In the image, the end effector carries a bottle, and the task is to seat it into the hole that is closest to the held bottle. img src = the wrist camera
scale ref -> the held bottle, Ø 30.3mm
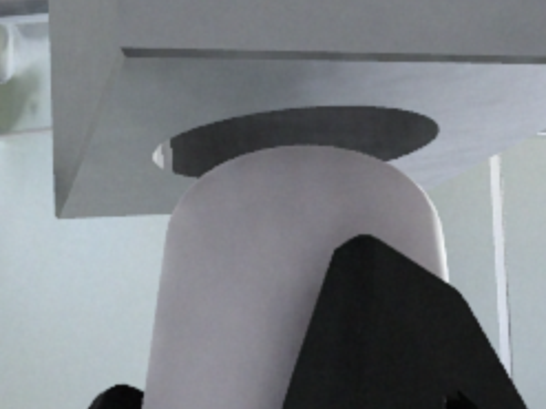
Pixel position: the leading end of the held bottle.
(305,233)

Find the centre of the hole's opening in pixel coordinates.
(298,148)

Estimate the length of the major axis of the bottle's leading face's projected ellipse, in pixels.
269 px

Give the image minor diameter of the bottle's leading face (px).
176 px

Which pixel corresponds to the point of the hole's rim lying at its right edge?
(438,133)

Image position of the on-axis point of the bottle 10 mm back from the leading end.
(305,307)

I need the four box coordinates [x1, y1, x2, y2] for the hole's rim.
[153, 105, 439, 180]

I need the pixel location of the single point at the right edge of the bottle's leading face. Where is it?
(439,227)

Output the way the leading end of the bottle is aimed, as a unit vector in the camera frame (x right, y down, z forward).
[-0.04, -0.68, 0.73]

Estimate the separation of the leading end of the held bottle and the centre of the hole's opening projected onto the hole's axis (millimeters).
10 mm

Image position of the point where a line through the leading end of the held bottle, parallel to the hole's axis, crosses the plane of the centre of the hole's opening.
(296,147)

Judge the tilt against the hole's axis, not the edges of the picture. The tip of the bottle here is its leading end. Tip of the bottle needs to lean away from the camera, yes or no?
No

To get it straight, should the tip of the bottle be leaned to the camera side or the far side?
Lean it 31° to the camera side.

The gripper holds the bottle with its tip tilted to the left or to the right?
The tip is tilted to the right.

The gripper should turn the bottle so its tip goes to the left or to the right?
So the tip goes to the left.

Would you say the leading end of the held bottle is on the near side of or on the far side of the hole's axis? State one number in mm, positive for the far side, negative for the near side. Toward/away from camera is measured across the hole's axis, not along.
0
